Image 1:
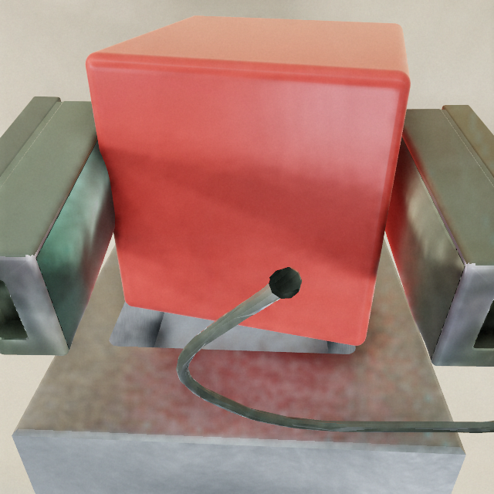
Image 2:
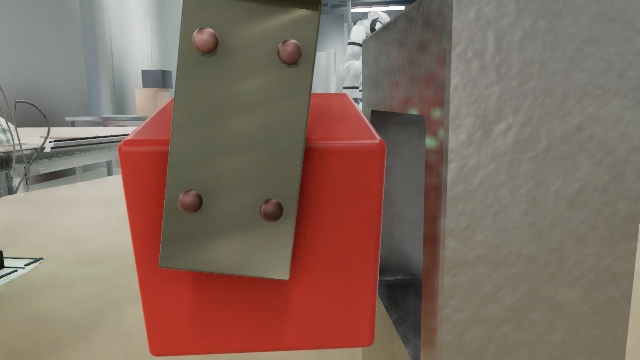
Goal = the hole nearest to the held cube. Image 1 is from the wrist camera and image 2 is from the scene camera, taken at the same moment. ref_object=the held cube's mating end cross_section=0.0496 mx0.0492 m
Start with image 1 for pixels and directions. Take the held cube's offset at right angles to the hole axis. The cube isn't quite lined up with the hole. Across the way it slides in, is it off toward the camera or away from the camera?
toward
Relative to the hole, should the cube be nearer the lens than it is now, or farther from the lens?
Farther
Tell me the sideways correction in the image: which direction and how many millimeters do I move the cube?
Left, 6 mm
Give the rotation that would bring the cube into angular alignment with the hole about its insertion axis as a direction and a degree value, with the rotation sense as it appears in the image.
anticlockwise 11 deg
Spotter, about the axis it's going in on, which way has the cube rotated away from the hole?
Clockwise
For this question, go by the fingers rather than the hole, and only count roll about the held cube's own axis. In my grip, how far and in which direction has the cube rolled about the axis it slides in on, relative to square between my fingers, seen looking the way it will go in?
13° clockwise
